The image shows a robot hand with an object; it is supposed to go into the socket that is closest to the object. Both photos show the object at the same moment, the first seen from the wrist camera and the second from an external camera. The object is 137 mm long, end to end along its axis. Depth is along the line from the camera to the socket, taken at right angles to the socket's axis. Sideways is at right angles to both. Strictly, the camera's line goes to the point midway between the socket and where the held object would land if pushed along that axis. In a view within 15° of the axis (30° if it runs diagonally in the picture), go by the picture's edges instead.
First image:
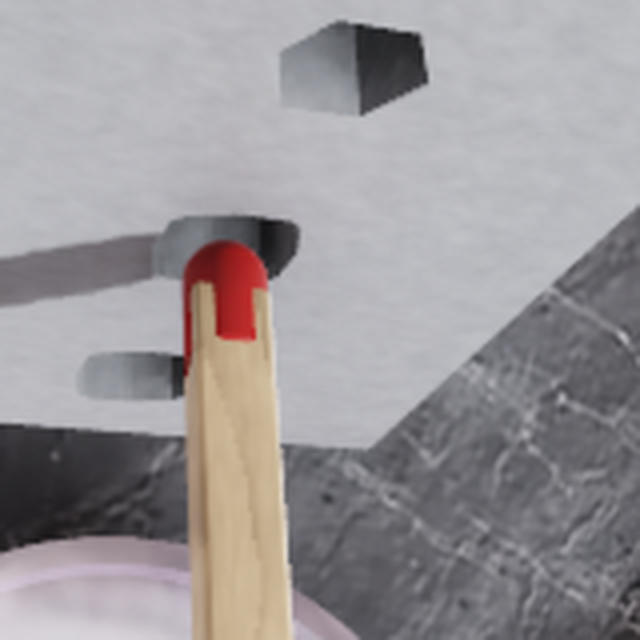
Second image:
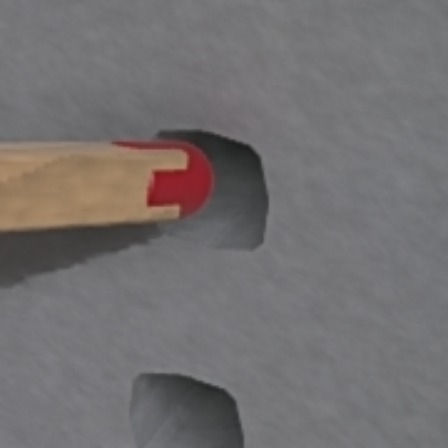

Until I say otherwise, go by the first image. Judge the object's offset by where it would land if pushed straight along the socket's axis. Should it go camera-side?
No.

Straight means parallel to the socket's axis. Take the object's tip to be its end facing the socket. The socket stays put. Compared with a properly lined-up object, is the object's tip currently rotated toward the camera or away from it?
The tip is rotated 25.7° away from the camera.

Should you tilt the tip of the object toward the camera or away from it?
toward
